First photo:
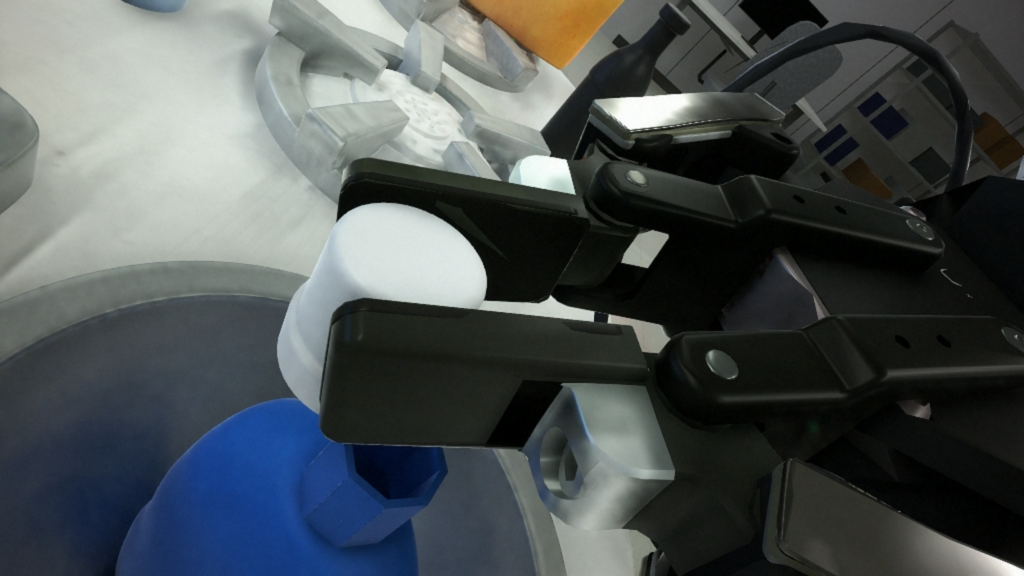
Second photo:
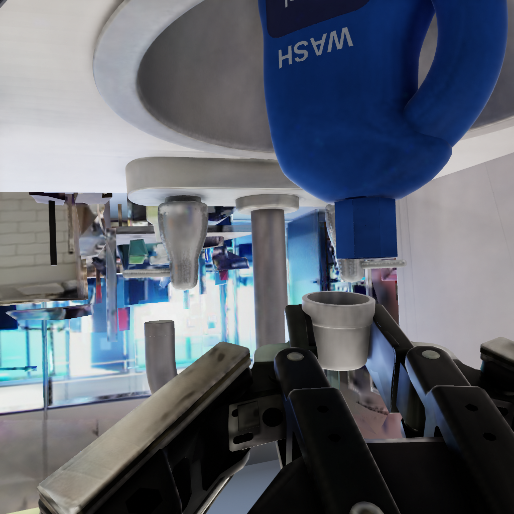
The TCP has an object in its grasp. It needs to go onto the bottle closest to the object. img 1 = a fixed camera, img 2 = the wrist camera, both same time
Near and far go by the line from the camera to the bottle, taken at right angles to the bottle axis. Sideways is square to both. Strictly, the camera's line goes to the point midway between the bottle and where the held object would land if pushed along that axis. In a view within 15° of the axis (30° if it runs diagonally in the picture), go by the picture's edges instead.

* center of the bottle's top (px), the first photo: (397, 451)
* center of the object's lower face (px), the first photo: (363, 357)
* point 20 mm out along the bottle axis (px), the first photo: (461, 395)
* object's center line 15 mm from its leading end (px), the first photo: (395, 294)
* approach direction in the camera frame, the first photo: [-0.59, 0.58, 0.56]
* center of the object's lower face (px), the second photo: (338, 297)
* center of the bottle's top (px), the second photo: (366, 258)
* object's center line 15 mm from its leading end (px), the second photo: (336, 339)
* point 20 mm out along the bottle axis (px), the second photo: (369, 320)
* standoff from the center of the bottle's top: 13.1 mm
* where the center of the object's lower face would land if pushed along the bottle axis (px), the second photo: (336, 260)
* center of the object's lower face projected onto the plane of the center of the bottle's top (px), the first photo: (328, 398)

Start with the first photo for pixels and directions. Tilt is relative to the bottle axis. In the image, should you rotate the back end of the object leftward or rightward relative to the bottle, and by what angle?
Rightward, 8.9°

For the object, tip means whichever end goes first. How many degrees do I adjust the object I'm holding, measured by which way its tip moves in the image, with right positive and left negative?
-8.9°

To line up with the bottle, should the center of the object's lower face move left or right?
right

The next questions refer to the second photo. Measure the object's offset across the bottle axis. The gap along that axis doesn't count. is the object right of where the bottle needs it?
no

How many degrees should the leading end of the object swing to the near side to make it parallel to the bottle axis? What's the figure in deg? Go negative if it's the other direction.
-8.5
